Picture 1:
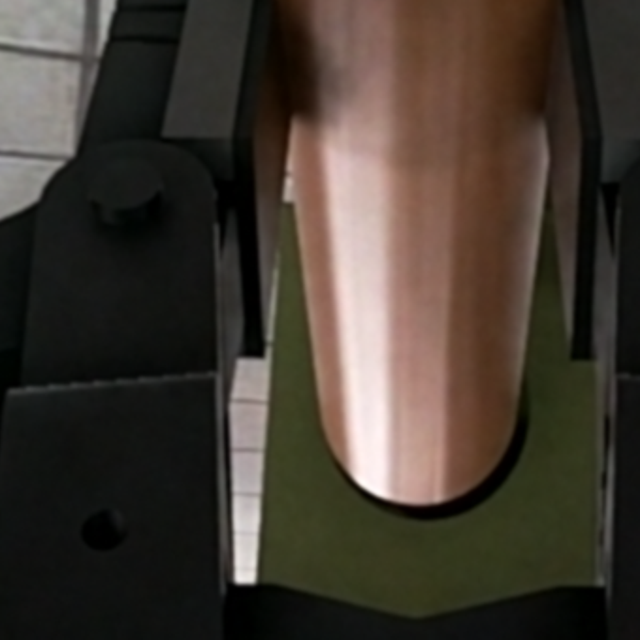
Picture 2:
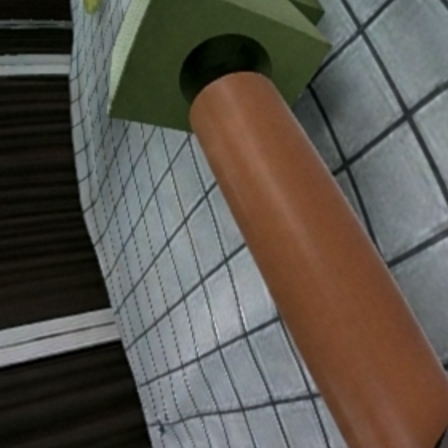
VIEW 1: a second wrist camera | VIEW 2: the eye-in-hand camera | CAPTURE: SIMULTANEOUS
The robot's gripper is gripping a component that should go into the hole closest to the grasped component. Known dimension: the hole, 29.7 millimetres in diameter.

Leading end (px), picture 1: (418, 403)
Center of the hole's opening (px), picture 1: (425, 406)
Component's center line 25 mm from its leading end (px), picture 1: (419, 337)
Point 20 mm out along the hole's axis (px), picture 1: (406, 394)
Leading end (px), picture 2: (232, 105)
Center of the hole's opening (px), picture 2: (226, 76)
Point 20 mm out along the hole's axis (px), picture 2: (238, 107)
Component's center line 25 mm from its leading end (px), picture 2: (266, 168)
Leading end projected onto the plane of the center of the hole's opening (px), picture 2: (221, 78)
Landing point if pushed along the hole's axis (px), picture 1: (433, 413)
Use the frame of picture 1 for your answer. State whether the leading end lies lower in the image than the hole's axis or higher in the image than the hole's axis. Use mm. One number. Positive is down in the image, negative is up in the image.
1.0
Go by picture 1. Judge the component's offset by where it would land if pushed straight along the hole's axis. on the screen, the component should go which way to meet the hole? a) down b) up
b
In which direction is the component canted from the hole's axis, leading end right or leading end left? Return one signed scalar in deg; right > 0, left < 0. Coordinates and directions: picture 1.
-7
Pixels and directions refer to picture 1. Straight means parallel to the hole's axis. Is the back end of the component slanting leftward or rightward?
It slants rightward.
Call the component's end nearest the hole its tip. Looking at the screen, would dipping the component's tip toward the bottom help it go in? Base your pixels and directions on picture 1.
No
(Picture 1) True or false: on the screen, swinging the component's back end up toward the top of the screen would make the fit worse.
True
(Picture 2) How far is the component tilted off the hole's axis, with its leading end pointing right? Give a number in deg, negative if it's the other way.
-5
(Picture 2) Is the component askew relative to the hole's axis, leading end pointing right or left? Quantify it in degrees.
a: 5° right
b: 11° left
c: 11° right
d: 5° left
d
